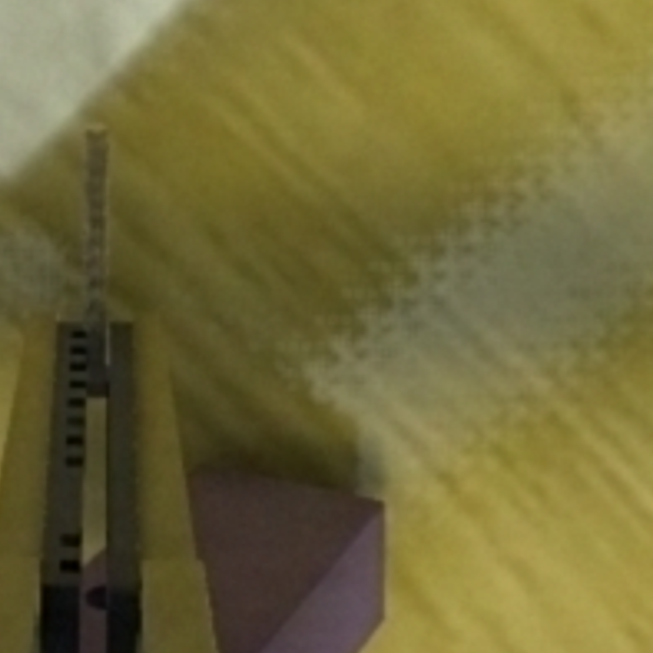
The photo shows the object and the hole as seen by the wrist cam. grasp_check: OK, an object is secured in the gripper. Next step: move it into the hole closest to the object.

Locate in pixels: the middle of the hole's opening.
(107, 596)

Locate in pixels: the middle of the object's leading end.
(93, 391)

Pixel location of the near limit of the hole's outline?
(108, 609)

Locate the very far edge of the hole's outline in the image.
(107, 584)

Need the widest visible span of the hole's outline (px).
49

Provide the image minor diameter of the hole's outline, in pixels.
25

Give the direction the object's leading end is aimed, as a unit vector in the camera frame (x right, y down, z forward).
[0.01, 0.90, 0.43]

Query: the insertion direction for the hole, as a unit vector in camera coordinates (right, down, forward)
[0.07, 0.94, 0.32]

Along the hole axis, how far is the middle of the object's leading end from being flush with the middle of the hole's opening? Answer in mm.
28 mm

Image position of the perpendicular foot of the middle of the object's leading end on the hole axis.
(95, 402)

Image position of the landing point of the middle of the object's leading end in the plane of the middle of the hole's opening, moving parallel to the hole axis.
(106, 583)

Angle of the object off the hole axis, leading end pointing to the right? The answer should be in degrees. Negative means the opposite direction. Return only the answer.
-4

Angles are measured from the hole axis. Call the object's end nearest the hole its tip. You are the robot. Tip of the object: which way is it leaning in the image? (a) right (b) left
b

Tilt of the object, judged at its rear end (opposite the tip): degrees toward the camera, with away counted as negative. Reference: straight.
7°

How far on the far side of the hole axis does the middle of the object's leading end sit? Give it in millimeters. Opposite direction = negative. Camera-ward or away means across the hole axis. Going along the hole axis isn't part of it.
+4
